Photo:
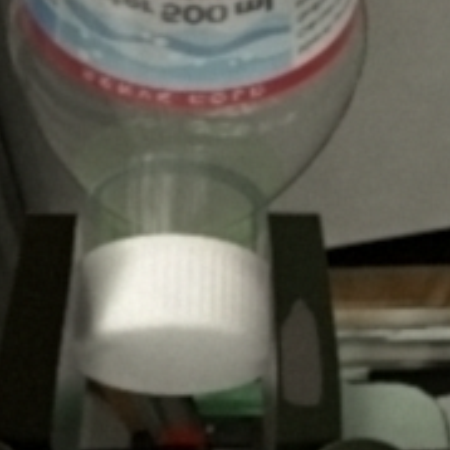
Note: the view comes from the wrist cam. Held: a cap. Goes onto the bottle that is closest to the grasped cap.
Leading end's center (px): x=173, y=284
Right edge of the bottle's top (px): x=269, y=222
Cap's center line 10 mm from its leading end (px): x=172, y=355
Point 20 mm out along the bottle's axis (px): x=171, y=338
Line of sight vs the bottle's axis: 59°
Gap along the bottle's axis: 17.0 mm
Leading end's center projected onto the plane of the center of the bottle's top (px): x=178, y=176
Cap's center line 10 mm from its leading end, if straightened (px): x=170, y=354
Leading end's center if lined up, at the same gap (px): x=172, y=319
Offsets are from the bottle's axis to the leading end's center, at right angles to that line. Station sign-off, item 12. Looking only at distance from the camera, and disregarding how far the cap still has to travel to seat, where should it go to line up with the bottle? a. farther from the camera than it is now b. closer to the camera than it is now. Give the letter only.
a
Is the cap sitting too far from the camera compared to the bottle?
No
